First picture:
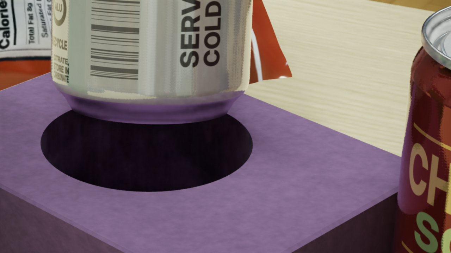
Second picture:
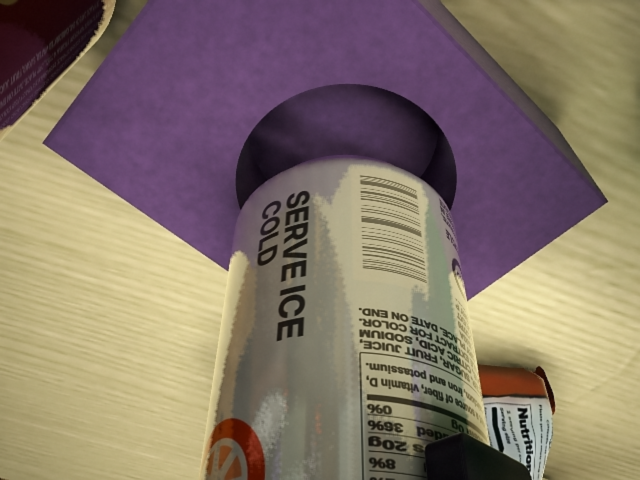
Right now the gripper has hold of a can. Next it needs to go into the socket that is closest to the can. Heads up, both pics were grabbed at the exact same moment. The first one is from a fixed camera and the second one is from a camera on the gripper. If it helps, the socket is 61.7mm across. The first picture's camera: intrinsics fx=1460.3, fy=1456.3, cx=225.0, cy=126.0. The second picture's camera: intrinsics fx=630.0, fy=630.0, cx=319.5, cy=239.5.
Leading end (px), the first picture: (149, 108)
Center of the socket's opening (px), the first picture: (147, 141)
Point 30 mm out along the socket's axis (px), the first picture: (148, 46)
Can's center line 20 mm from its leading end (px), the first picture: (151, 40)
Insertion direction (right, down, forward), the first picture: [-0.03, 0.90, 0.44]
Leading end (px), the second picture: (344, 217)
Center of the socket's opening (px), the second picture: (345, 189)
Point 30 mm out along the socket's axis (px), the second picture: (348, 252)
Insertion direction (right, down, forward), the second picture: [0.01, -0.57, 0.82]
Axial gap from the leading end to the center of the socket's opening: 8.7 mm
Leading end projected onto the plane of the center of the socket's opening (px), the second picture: (343, 200)
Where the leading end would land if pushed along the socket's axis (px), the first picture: (149, 135)
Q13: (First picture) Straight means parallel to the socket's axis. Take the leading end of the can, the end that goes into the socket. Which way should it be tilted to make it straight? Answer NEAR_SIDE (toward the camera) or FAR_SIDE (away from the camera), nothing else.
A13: FAR_SIDE
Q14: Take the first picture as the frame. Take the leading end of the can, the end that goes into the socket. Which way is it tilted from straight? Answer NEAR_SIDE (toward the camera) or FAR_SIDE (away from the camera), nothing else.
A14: NEAR_SIDE
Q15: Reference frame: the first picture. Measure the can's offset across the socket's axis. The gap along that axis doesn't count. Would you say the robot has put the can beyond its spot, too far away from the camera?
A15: Yes
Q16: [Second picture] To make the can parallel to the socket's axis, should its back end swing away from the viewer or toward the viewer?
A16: Toward
